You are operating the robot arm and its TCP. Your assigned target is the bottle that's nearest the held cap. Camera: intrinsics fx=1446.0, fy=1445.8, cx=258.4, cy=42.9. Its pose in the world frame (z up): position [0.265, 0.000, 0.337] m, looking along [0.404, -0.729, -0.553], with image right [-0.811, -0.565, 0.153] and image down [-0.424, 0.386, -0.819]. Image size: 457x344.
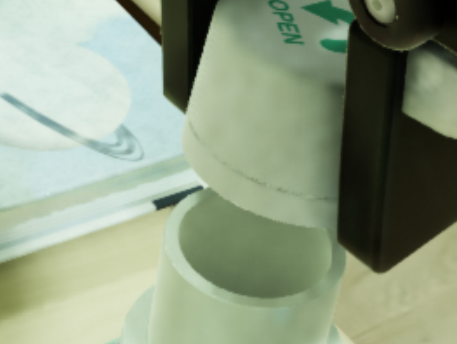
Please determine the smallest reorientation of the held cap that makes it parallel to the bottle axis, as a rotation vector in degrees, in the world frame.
[-6, 0, 0]

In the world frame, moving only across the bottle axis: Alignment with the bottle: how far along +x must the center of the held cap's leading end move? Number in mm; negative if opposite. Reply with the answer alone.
0.0

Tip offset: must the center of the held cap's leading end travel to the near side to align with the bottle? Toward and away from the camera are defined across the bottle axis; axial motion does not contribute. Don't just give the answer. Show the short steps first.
Leading end at [292, 158], bottle at [255, 241]
Gap along the axis ≈ 11.2 mm
Pushed straight on, it lands at [279, 221]
Its miss has a component of 25.0 px to the far side
Scale that way ≈ 4.79 px/mm
Offset = 25.0 / 4.79 = 5.2 mm
Answer: Yes

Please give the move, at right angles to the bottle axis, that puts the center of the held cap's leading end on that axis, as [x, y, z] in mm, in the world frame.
[0.0, 5.8, 0.0]

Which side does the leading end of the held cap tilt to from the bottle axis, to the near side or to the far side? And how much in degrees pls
Near side, 6°

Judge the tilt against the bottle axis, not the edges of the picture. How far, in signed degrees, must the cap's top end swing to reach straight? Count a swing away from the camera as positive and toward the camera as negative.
-6°

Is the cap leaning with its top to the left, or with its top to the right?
Top to the right

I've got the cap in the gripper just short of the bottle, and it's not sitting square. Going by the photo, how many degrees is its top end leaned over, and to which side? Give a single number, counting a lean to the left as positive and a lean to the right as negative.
-3°

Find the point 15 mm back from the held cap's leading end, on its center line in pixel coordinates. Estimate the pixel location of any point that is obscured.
[319, 64]

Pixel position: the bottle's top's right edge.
[347, 261]

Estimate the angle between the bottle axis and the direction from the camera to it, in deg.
49°

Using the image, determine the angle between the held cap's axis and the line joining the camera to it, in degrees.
58°

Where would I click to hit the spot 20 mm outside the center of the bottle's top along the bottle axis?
[279, 125]

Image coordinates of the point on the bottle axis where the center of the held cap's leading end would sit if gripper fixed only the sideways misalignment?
[268, 178]

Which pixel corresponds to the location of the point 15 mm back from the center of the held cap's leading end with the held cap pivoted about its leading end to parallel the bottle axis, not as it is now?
[312, 68]
